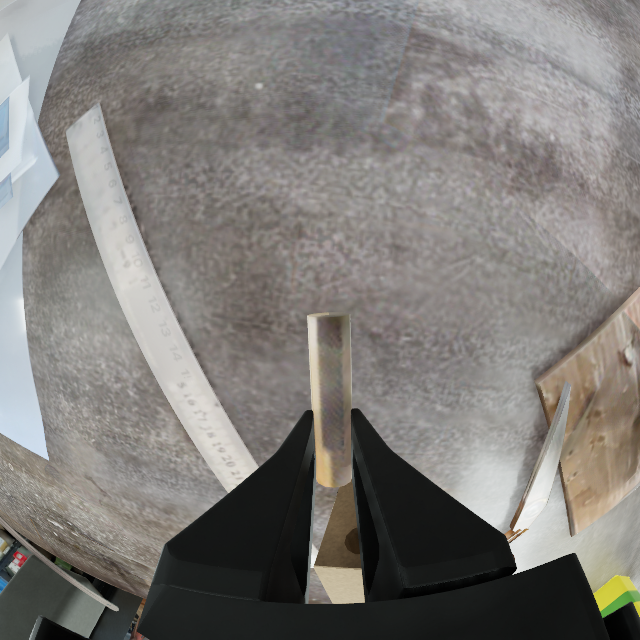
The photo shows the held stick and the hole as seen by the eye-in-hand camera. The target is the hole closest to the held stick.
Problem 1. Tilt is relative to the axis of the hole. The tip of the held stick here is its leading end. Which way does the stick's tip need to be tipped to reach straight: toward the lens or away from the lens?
Away from the lens, by 4.5°.

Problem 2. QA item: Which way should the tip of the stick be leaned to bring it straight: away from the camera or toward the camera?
The tip should be leaned 4.5° away from the camera.

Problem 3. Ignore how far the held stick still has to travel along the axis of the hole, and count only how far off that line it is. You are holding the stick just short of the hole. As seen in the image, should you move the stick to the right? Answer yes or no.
Yes

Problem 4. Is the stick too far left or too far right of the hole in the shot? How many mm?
Left, 4.5 mm

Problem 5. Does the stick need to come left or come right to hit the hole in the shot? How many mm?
Right, 4.5 mm

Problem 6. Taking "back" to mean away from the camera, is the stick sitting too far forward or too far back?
too far back

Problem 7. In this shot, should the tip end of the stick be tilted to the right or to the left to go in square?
It should be tilted to the right.

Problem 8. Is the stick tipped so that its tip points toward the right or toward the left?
Its tip points toward the left.

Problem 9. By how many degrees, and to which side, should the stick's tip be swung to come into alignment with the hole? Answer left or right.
11.4 degrees, right
